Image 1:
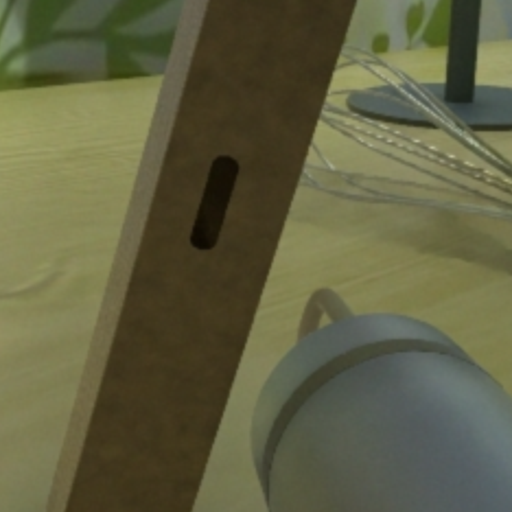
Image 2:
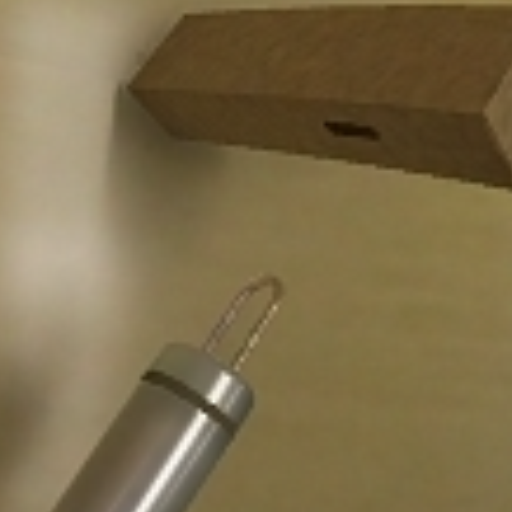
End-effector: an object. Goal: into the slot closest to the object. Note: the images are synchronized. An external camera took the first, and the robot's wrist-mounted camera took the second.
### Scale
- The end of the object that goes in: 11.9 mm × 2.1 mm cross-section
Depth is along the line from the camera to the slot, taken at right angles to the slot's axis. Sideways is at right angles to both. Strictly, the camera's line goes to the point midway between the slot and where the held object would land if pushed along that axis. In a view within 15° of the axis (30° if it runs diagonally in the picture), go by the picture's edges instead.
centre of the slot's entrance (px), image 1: x=214, y=203
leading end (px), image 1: x=305, y=326
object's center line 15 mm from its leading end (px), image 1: x=344, y=388
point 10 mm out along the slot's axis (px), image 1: x=224, y=227
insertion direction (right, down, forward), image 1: [-0.19, -0.30, 0.93]
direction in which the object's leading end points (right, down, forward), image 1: [-0.18, -0.23, 0.96]
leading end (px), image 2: x=274, y=276
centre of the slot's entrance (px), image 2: x=351, y=130
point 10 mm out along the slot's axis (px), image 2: x=323, y=170
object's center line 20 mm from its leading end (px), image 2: x=215, y=366
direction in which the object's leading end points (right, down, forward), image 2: [0.56, -0.81, 0.16]
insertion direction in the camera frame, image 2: [0.58, -0.81, 0.09]
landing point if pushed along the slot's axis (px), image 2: x=357, y=153
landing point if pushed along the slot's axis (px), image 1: x=255, y=233
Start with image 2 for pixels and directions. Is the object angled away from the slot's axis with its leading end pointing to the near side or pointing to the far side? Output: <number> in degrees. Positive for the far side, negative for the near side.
+4
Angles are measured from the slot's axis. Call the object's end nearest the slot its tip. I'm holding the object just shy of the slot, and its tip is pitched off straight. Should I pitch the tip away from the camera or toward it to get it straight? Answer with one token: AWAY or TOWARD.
TOWARD
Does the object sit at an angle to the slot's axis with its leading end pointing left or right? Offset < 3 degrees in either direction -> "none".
none
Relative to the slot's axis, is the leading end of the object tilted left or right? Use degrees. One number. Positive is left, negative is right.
+1
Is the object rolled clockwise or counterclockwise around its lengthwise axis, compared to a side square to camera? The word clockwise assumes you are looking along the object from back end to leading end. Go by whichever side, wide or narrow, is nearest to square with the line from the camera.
clockwise
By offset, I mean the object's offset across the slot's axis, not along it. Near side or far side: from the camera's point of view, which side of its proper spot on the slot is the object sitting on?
Far side
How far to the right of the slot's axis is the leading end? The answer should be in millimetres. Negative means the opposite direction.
+3.3
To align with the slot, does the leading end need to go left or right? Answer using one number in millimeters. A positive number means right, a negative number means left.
-3.3
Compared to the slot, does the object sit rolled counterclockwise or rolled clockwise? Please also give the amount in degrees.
6 degrees counterclockwise
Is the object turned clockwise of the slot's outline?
No.
